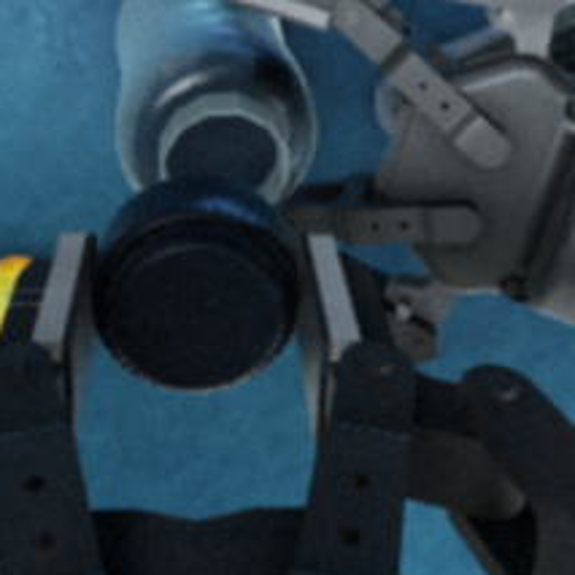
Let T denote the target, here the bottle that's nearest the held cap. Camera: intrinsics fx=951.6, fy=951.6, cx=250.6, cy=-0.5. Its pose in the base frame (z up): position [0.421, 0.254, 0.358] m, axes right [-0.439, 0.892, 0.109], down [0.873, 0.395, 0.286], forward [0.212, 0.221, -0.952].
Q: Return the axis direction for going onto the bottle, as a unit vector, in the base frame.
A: [0.00, 0.00, -1.00]
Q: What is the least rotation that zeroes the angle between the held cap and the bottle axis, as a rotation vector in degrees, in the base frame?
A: [-3, -2, 0]
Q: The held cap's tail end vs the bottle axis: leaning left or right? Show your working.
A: Leading end at [196, 262]
20 mm back along its center line: [195, 320]
If it were straight, that would be at [202, 320]
The difference has a component of 6.7 px left
At about 5.3 px/mm, that's 6.7 / 5.3 = 1.3 mm
Its tail end leans asin(1.3 / 20) = 4° that way, so its leading end points right
=> left
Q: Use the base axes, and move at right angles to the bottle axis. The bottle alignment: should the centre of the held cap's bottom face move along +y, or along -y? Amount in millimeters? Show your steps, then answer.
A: Move right ≈ 9.5 mm, along [-0.54, 0.84, 0.00]
Move farther from the camera ≈ 8.9 mm, along [0.84, 0.54, 0.00]
y: 9.5 × 0.84 + 8.9 × 0.54 = 12.8 mm
=> 12.8 mm +y
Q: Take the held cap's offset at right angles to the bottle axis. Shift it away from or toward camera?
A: Away
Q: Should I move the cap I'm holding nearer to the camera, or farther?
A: I should move it farther.
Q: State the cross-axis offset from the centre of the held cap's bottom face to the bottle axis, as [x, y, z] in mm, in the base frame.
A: [2.4, 12.8, 0.0]
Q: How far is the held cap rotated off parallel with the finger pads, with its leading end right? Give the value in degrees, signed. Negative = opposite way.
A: 0
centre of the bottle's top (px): [224, 170]
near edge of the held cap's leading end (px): [183, 173]
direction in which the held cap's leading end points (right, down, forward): [-0.05, -0.29, 0.96]
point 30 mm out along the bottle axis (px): [234, 227]
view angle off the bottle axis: 27°
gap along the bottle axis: 56.8 mm
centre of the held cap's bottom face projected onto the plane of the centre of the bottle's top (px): [184, 145]
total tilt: 4°
